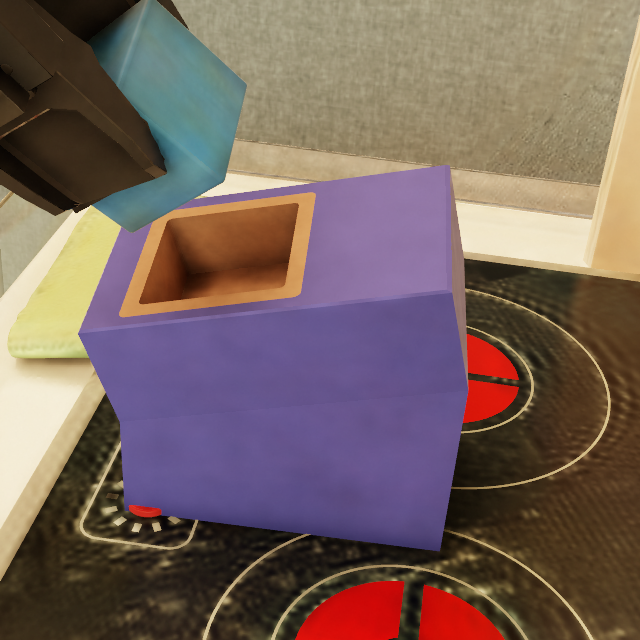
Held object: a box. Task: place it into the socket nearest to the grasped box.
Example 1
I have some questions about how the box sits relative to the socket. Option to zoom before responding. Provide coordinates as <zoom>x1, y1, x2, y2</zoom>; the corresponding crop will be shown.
<zoom>0, 0, 390, 390</zoom>
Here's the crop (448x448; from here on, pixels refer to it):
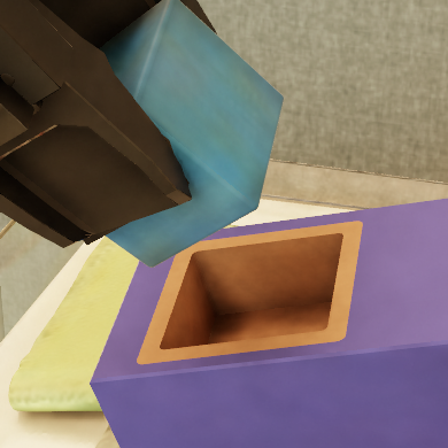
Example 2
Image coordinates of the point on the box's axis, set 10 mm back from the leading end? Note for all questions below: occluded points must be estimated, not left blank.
(179, 151)
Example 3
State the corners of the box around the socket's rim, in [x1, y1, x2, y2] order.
[158, 231, 344, 350]
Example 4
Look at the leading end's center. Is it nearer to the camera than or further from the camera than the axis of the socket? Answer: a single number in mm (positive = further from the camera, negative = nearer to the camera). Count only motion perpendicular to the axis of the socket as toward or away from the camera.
-0.5
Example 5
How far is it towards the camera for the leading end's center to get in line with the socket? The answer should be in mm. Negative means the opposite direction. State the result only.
-0.5
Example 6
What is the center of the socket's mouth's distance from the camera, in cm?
24.2 cm
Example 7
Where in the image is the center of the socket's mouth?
(255, 288)
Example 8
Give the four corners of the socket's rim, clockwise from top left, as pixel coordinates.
(192, 251), (344, 231), (326, 331), (158, 350)
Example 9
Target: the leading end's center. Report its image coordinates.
(218, 183)
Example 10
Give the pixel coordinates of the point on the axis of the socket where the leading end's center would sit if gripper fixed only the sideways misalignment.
(219, 181)
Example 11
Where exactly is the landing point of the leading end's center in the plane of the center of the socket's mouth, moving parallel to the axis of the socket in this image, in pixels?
(254, 290)
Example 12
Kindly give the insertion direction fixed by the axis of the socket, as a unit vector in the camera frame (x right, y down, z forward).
[0.21, 0.76, 0.62]
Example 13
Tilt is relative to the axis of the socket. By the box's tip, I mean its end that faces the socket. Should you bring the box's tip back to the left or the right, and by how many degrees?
The left, 30°
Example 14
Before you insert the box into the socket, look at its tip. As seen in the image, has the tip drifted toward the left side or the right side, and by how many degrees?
The right side, 30 degrees
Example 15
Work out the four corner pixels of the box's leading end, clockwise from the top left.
(183, 159), (287, 95), (259, 211), (150, 271)
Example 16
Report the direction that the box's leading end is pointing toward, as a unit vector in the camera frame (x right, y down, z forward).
[0.65, 0.50, 0.57]
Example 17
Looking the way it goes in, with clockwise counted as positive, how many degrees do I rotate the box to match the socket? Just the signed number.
-9
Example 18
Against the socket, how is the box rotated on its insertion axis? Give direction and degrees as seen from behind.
Clockwise 9°
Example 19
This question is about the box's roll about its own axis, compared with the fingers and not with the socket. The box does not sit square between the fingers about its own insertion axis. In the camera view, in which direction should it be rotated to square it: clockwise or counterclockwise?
Counterclockwise
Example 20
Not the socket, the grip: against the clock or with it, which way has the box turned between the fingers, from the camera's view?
with
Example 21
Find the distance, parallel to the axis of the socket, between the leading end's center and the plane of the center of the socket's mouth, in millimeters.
25.7 mm
